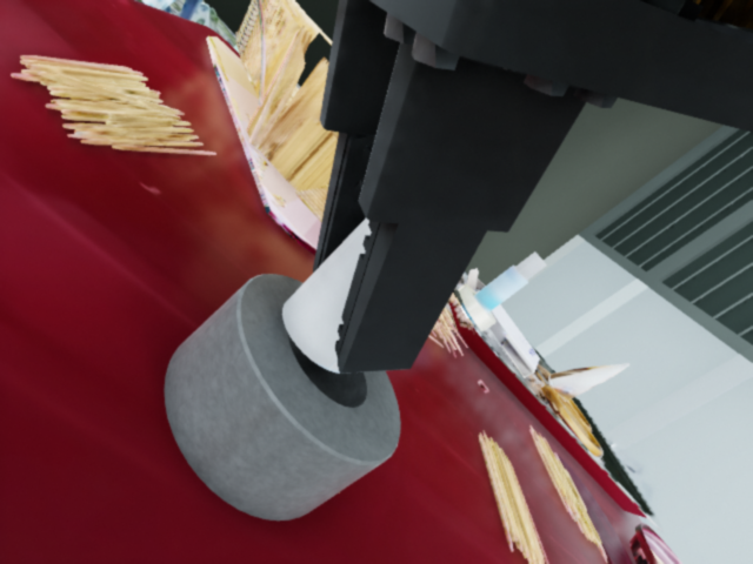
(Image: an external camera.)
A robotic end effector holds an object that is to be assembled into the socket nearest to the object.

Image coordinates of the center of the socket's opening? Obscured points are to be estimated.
[329, 357]

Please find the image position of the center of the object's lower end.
[321, 333]

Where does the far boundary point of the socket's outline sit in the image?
[346, 342]

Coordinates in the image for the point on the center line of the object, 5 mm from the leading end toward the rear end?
[334, 320]

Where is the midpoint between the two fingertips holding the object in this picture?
[357, 313]

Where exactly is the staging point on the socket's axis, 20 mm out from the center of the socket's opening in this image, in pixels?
[393, 306]

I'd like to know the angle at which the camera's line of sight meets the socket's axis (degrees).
63

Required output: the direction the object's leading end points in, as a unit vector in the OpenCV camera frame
[-0.66, 0.66, 0.34]

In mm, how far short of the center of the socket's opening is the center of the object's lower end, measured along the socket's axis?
1.6 mm

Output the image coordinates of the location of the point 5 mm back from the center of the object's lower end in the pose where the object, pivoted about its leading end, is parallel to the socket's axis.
[336, 321]

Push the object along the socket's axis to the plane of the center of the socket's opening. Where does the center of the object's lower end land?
[316, 337]

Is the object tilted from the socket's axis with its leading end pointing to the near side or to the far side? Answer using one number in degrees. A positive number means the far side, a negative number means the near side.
5

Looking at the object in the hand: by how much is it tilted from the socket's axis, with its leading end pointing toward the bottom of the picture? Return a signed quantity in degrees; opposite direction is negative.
4
